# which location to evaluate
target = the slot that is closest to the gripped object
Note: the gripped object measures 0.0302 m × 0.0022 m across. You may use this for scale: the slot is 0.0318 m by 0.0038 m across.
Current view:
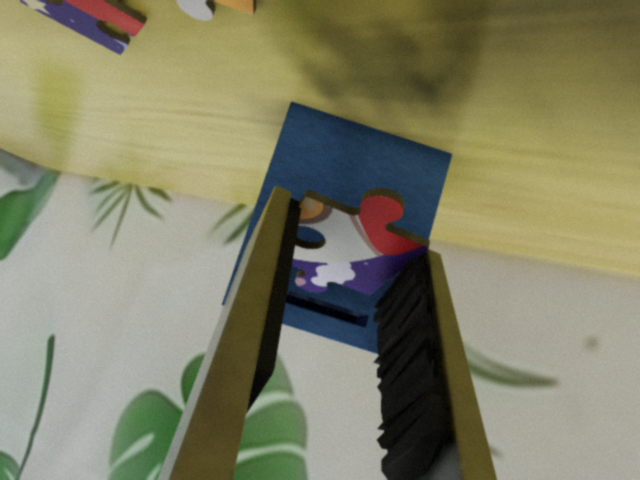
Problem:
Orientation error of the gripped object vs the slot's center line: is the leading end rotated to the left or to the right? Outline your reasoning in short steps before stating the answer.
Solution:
Leading end at (306, 286)
50 mm back along its center line: (390, 197)
If it were straight, that would be at (319, 269)
The difference has a component of 74.7 px to the right
At about 5.06 px/mm, that's 74.7 / 5.06 = 14.8 mm
Its rear end leans asin(14.8 / 50) = 17° that way, so its leading end points to the left
=> Left
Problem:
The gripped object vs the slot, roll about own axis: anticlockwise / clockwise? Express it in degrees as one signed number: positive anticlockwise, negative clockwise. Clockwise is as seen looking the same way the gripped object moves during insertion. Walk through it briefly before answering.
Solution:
Across its leading end, its midline runs from (295, 282) to (317, 291)
Matched to the slot, that would run from (295, 282) to (317, 291)
So it's rolled about 0°
=> 0
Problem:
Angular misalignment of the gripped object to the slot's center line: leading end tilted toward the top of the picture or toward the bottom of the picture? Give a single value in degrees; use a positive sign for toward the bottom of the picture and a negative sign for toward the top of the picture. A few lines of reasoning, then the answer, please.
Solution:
Leading end at (306, 286)
50 mm back along its center line: (390, 197)
If it were straight, that would be at (319, 269)
The difference has a component of 76.9 px toward the top of the picture
At about 5.03 px/mm, that's 76.9 / 5.03 = 15.3 mm
Its rear end leans asin(15.3 / 50) = 18° that way, so its leading end points toward the bottom of the picture
=> +18
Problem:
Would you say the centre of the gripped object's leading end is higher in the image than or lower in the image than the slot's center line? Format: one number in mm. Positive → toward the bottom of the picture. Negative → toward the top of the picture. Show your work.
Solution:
Leading end at (306, 286), slot at (318, 306)
Gap along the axis ≈ 12.8 mm
Pushed straight in, it lands at (304, 289)
Its miss has a component of 16.4 px toward the top of the picture
Scale that way ≈ 3.28 px/mm
Offset = 16.4 / 3.28 = 5.0 mm
=> -5.0
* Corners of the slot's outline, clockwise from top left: (270, 284), (369, 315), (365, 327), (266, 296)
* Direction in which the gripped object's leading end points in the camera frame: [-0.36, 0.44, 0.82]
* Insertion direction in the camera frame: [-0.08, 0.15, 0.99]
